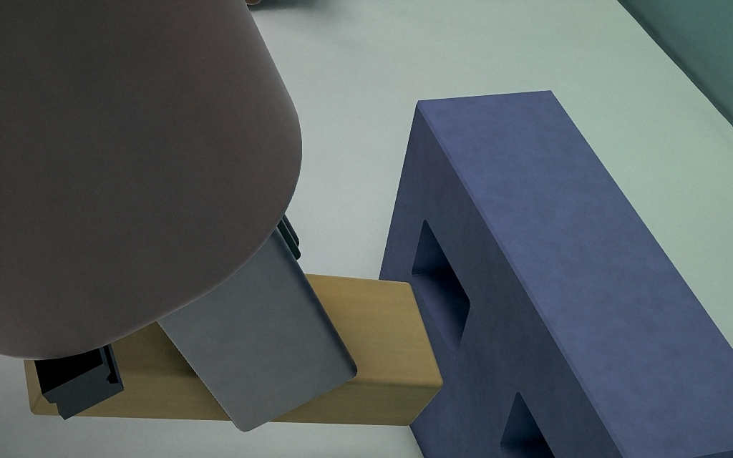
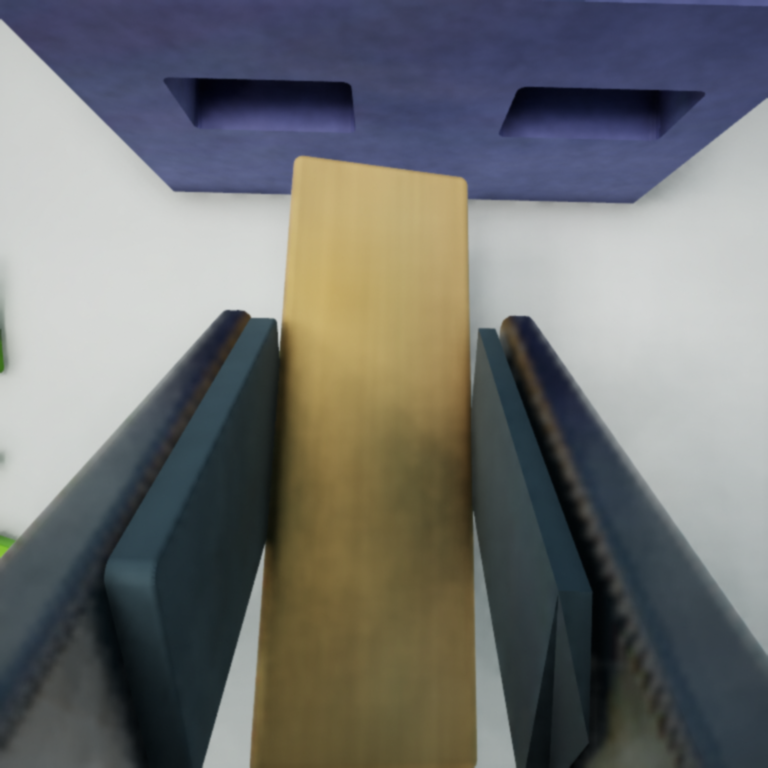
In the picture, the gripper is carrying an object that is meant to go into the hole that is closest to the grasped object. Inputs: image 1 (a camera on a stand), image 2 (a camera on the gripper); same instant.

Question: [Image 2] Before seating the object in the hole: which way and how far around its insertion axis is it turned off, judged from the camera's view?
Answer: clockwise 10°

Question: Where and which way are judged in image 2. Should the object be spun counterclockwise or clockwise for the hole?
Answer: Counterclockwise

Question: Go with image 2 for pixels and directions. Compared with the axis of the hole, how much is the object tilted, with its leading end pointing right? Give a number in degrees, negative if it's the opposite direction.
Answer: 1

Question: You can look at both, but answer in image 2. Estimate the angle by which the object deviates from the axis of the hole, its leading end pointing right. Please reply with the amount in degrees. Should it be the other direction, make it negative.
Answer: 1

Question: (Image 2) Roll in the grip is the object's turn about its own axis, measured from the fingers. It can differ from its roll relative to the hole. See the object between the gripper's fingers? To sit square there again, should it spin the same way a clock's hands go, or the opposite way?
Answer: It should spin the opposite way to a clock's hands, by 11°.

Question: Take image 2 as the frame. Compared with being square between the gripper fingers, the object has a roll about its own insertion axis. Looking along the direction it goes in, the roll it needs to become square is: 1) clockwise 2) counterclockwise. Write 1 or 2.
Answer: 2

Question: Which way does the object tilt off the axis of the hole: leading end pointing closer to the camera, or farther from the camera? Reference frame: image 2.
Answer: Farther

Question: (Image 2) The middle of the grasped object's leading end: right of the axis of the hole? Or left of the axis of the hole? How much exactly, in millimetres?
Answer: 16.5 mm right

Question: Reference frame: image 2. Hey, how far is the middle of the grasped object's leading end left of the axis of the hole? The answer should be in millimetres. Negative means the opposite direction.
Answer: -16.5

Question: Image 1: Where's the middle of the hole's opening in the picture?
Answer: (439,288)

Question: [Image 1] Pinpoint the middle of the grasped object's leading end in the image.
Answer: (411,353)

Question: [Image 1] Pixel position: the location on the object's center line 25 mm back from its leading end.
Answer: (297,347)

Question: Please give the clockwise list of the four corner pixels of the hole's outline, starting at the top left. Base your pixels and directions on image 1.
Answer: (424,216), (471,303), (455,361), (410,274)

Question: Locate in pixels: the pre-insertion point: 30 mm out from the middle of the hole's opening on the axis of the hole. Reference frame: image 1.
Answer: (300,305)

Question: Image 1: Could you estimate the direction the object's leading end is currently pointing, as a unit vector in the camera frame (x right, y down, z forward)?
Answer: [0.86, 0.09, 0.50]

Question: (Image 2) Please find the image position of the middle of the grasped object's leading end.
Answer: (374,193)

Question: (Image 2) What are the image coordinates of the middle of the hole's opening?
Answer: (266,107)

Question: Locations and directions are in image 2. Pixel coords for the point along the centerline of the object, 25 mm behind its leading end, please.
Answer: (370,350)

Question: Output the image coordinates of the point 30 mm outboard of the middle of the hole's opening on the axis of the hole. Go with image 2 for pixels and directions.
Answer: (260,306)

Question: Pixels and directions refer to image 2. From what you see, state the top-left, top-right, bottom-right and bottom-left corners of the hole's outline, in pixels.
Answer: (160,77), (350,82), (356,133), (196,128)

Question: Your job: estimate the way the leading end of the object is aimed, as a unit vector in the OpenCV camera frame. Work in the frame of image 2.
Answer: [0.02, -0.96, 0.28]

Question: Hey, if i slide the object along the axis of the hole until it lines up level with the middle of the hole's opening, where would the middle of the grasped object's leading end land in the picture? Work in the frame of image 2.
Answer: (377,110)

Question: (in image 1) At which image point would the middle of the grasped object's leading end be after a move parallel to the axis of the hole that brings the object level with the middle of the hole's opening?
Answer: (469,345)

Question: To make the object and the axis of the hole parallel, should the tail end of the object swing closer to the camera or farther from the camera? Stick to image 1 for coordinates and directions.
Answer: Farther

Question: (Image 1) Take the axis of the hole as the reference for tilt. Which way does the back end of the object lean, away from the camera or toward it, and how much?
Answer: Toward the camera, 11 degrees.

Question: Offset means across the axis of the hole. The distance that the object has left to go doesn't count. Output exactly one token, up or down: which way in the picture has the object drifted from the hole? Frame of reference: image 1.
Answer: down

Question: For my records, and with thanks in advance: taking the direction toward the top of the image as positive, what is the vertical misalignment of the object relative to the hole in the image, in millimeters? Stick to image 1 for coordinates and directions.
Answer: -12.2 mm
